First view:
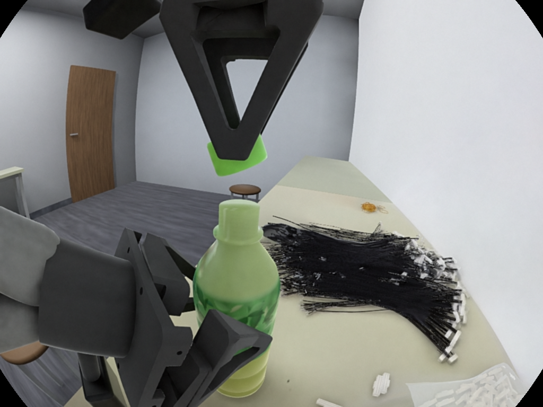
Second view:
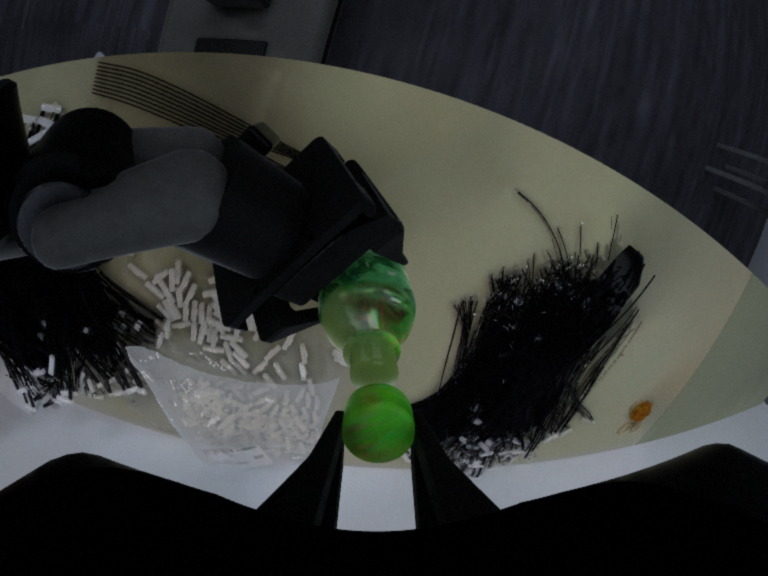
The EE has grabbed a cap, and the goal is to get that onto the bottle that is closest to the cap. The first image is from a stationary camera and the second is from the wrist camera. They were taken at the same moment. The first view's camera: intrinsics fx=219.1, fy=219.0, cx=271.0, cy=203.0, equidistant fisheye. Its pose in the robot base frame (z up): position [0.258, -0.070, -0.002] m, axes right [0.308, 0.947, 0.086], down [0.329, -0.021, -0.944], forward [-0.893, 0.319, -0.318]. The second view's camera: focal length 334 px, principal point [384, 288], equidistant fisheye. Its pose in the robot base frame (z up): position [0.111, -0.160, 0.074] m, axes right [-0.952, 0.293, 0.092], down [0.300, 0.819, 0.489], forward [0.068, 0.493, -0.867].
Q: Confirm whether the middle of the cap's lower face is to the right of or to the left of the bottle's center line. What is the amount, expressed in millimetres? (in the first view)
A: right, 0.4 mm
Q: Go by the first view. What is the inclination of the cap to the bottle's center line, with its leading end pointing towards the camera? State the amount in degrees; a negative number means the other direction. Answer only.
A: -1
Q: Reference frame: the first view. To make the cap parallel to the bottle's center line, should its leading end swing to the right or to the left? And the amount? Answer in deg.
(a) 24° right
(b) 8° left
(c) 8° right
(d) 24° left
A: d
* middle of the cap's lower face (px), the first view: [242, 165]
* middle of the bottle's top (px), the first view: [239, 205]
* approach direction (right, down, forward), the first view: [-0.09, 0.94, 0.32]
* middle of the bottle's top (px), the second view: [374, 375]
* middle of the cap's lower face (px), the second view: [377, 413]
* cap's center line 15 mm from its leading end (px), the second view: [378, 429]
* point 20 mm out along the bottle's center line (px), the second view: [377, 406]
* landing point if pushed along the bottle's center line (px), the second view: [374, 376]
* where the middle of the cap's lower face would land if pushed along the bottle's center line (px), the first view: [240, 205]
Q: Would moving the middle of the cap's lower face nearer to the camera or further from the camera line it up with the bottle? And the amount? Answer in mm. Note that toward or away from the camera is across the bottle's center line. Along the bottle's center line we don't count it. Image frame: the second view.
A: nearer, 0.5 mm
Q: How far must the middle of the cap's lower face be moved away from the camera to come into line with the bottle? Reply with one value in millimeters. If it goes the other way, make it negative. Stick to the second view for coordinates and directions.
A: -0.5
